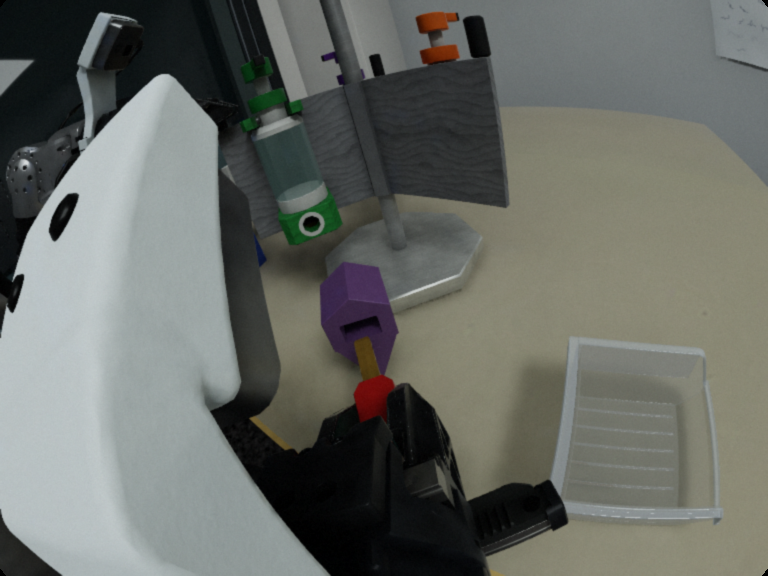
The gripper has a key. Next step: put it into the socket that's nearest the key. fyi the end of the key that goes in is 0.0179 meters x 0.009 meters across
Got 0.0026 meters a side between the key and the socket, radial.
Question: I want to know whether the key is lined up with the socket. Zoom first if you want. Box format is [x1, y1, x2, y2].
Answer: [210, 240, 430, 460]
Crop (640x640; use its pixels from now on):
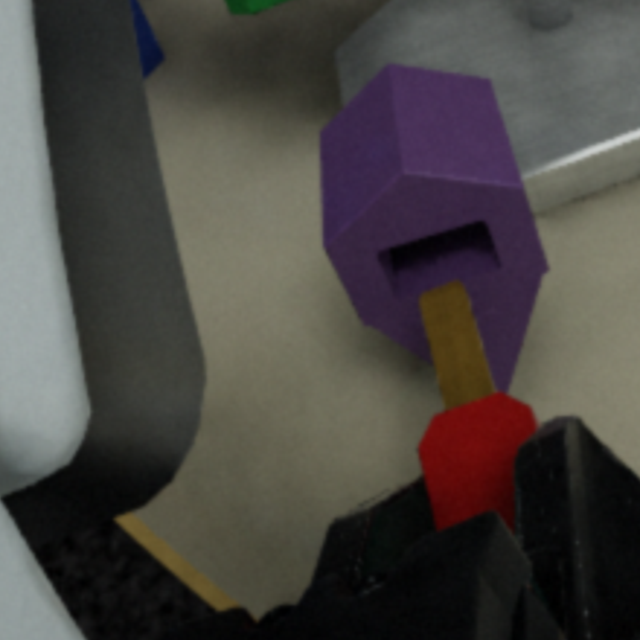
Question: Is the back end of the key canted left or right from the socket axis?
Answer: Right
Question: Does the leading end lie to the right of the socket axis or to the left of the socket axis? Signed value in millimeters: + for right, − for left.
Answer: -0.8
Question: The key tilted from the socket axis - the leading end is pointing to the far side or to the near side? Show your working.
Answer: Leading end at (440, 287)
30 mm back along its center line: (476, 420)
If it were straight, that would be at (462, 410)
The difference has a component of 14.4 px to the far side
At about 3.73 px/mm, that's 14.4 / 3.73 = 3.9 mm
Its back end leans asin(3.9 / 30) = 7° that way, so its leading end points to the near side
=> Near side
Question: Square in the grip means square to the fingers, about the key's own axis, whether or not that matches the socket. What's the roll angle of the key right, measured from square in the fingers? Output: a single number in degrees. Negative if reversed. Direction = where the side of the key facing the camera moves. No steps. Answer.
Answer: 7
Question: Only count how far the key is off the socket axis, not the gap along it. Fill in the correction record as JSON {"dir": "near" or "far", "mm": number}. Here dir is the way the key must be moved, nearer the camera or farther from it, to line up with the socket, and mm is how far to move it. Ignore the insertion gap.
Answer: {"dir": "far", "mm": 6.7}
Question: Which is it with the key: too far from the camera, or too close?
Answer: Too close to the camera, 6.7 mm.
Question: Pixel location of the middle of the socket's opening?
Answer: (439, 260)
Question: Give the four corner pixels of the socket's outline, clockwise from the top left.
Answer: (374, 252), (484, 218), (502, 268), (397, 300)
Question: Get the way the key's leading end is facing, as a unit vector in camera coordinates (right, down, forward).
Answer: [-0.24, -0.64, 0.73]
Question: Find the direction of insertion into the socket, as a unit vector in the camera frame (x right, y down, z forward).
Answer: [-0.17, -0.56, 0.81]
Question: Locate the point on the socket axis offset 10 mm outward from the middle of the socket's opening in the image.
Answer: (445, 294)
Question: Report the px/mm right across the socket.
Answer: 4.9
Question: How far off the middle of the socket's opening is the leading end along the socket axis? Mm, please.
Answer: 15.1 mm
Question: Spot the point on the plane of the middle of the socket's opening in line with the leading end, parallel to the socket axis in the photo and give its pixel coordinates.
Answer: (431, 236)
